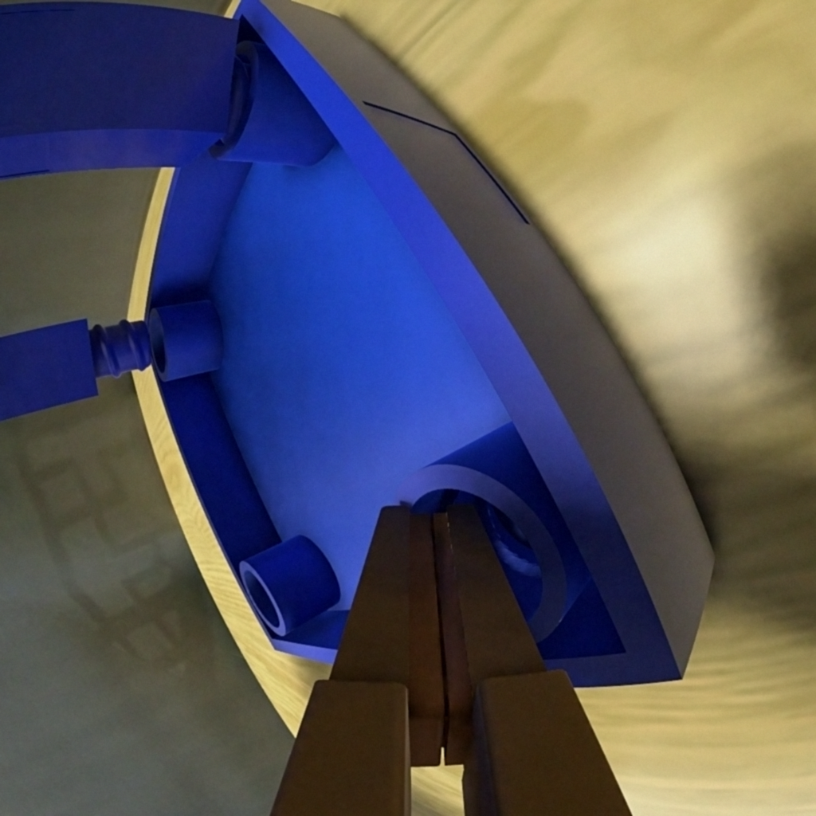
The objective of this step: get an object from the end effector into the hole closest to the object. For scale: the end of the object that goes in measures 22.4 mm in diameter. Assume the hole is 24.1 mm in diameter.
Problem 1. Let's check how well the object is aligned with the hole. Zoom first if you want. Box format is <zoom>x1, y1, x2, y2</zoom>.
<zoom>0, 210, 270, 480</zoom>
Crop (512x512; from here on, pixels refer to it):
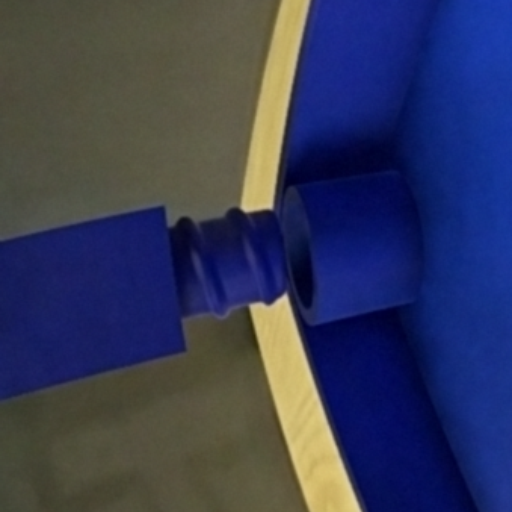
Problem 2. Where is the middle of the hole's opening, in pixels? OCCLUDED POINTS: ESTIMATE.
x=299, y=256
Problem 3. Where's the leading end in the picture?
x=277, y=253
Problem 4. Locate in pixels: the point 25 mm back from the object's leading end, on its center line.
x=172, y=274
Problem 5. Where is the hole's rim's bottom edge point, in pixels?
x=308, y=310
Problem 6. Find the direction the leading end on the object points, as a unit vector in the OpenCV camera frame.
[0.71, -0.22, 0.67]
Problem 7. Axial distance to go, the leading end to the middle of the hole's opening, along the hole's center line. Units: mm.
5 mm
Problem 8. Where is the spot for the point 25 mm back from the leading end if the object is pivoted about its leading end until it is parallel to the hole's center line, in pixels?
x=173, y=276
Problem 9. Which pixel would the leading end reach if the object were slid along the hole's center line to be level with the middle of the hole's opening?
x=297, y=249
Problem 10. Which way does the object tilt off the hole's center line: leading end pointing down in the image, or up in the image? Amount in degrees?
1° down
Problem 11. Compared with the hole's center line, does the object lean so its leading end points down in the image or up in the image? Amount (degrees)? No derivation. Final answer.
1° down
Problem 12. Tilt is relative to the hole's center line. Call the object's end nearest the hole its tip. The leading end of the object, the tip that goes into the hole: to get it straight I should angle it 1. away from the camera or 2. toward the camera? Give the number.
1
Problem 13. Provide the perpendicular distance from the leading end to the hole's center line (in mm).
2
